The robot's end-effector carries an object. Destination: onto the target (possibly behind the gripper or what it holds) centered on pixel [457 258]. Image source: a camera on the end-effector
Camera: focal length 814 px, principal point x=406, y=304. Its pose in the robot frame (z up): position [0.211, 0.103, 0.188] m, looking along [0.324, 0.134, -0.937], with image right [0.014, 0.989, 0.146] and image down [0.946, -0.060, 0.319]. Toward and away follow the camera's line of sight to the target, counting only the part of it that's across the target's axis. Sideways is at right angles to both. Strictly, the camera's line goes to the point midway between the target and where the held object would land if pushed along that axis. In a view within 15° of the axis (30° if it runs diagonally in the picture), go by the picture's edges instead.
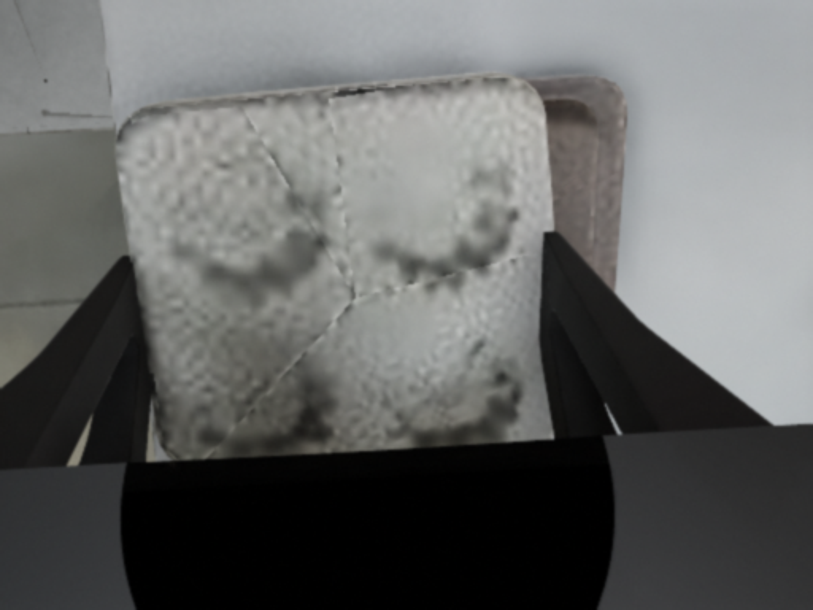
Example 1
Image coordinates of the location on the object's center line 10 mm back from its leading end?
x=347, y=301

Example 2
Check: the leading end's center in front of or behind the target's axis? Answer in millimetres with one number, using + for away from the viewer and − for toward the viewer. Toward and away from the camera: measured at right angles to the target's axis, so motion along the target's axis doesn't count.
-12

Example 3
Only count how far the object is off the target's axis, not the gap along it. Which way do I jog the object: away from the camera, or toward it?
away

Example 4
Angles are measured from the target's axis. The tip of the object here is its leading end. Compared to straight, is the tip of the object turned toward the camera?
No

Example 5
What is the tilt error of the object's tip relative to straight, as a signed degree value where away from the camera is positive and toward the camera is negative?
+2°

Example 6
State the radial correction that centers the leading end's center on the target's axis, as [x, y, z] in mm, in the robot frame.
[0.8, 26.0, 0.0]

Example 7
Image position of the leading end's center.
x=347, y=286

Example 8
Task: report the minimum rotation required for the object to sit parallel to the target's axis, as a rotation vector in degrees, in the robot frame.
[-4, 0, 0]

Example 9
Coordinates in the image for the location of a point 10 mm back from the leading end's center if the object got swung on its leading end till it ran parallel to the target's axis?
x=352, y=302

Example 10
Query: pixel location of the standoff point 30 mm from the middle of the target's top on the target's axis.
x=489, y=300

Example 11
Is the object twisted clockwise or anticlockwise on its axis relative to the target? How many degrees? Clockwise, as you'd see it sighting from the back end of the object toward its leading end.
4° anticlockwise

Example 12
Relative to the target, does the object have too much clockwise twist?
No.

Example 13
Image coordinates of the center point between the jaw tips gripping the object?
x=342, y=265

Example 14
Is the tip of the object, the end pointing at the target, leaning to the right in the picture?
Yes

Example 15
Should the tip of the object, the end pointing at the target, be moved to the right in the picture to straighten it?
No

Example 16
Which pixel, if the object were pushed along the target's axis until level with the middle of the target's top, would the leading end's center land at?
x=341, y=261
